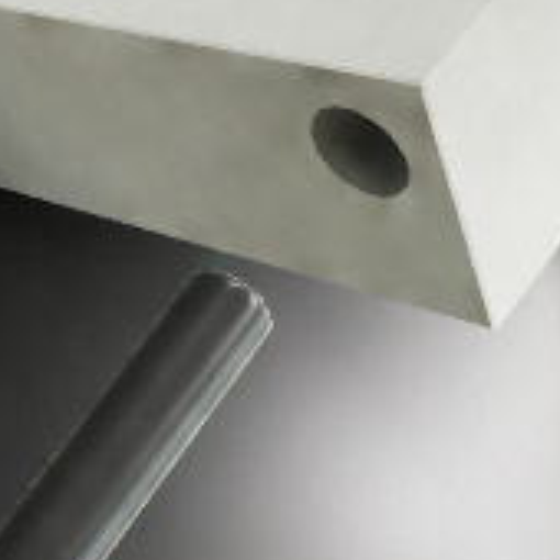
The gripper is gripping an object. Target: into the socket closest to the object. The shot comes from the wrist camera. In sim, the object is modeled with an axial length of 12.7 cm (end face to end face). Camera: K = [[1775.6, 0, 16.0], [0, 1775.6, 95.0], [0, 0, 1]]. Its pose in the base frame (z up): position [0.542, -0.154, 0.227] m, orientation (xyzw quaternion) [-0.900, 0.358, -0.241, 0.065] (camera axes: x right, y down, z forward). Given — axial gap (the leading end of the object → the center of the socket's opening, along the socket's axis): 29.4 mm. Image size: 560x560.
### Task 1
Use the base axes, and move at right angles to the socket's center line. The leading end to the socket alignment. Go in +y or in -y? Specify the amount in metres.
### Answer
0.0017 m -y
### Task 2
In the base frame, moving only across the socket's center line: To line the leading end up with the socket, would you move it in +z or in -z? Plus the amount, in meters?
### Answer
0.0060 m -z
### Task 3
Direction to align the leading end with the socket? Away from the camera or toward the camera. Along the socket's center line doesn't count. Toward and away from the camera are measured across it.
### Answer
away
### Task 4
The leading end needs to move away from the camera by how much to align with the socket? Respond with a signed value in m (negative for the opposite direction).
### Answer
+0.0062
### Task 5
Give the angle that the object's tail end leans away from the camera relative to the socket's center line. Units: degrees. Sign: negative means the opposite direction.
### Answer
+5.8
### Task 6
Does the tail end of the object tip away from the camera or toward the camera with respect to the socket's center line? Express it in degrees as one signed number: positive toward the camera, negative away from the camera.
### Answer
-5.8
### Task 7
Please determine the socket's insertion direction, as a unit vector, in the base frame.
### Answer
[1.00, 0.00, 0.00]
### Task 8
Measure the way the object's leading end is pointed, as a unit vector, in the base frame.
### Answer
[0.99, 0.09, 0.08]
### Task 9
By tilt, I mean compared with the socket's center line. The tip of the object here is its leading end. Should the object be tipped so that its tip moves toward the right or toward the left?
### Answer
Its tip should move toward the right.
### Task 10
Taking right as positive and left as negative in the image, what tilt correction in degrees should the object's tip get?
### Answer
3.8°
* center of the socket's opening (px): (359, 152)
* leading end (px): (236, 293)
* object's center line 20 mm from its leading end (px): (134, 433)
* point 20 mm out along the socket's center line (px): (267, 260)
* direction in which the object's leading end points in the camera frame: [0.59, -0.70, 0.40]
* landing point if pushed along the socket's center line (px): (377, 128)
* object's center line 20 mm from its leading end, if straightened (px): (128, 420)
